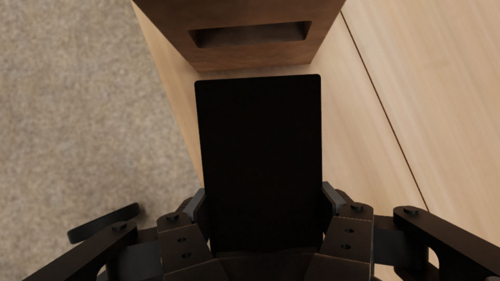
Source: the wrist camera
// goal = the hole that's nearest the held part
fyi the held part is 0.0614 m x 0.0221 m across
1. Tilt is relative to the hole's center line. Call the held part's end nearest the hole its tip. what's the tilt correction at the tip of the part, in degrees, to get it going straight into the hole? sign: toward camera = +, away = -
-14°
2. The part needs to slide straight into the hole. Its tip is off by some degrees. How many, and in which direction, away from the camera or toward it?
14 degrees, toward the camera.
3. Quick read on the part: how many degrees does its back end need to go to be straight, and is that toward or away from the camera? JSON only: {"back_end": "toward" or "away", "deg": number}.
{"back_end": "toward", "deg": 14}
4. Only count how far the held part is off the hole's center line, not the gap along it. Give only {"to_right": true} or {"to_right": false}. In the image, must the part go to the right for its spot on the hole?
{"to_right": false}
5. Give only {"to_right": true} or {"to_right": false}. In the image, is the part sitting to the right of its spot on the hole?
{"to_right": true}
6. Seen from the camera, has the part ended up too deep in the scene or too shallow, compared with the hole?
Too shallow
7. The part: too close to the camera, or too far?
Too close
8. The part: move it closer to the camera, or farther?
Farther
